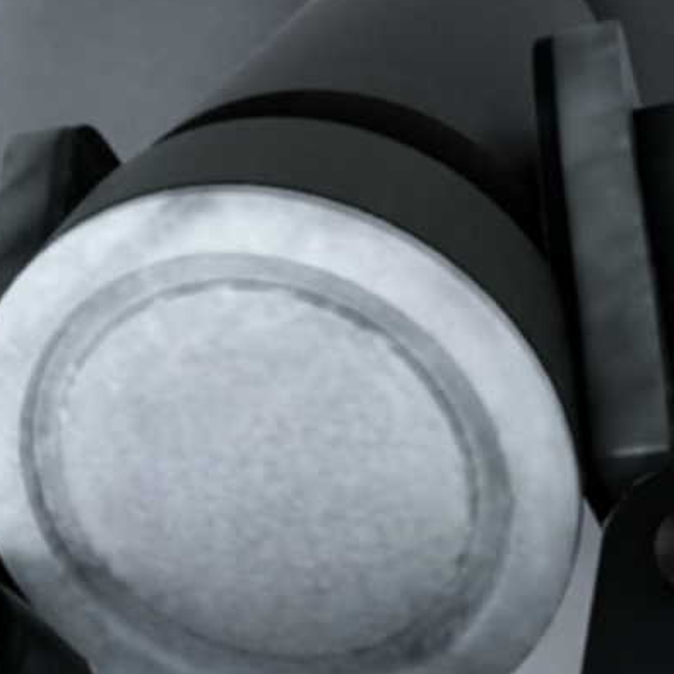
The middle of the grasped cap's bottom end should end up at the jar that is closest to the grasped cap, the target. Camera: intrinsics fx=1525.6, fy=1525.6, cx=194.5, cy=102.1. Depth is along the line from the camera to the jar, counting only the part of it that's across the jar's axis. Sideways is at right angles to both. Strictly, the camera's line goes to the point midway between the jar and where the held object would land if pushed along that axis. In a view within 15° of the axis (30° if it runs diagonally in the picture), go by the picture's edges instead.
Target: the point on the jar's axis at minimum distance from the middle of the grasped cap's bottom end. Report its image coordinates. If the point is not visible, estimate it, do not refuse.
(301, 391)
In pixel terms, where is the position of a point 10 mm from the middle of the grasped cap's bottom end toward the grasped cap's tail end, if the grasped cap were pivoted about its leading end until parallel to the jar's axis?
(266, 449)
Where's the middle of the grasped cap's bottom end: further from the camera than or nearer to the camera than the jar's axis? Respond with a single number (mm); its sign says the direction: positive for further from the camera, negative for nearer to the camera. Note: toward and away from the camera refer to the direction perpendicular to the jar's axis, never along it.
0
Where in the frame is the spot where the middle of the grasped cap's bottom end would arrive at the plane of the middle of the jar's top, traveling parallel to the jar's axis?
(320, 341)
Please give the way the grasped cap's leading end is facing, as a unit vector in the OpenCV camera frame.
[0.27, -0.32, 0.91]
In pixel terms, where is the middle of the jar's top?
(323, 346)
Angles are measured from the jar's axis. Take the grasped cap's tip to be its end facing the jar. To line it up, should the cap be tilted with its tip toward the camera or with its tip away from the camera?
Tilt it 4° with its tip away from the camera.
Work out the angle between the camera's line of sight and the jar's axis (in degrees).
25
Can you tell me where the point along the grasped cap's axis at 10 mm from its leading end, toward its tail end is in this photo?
(266, 460)
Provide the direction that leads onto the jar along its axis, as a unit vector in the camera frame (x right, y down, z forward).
[0.27, -0.24, 0.93]
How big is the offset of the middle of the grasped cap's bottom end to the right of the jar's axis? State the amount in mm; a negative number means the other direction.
0
